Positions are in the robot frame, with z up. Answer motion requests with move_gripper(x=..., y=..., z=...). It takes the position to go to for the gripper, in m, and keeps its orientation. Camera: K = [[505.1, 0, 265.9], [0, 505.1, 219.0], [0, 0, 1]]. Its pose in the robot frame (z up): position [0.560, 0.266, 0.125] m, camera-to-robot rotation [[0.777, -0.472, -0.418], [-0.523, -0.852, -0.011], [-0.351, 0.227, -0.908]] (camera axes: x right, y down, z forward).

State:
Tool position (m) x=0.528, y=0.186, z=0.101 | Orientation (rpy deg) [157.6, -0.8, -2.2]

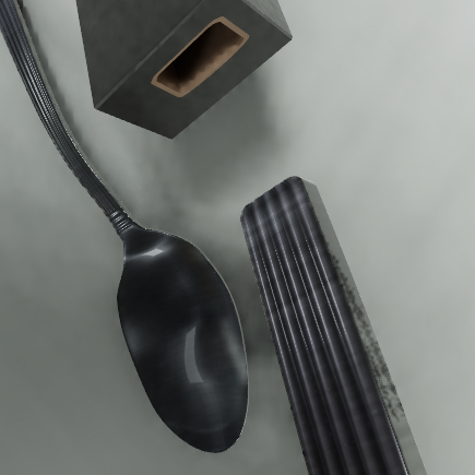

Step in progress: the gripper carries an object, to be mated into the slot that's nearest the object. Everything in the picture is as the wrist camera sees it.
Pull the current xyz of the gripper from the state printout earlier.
x=0.528, y=0.186, z=0.101

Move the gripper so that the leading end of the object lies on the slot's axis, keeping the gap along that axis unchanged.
move_gripper(x=0.526, y=0.189, z=0.106)

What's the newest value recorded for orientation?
[157.6, -0.8, -2.2]
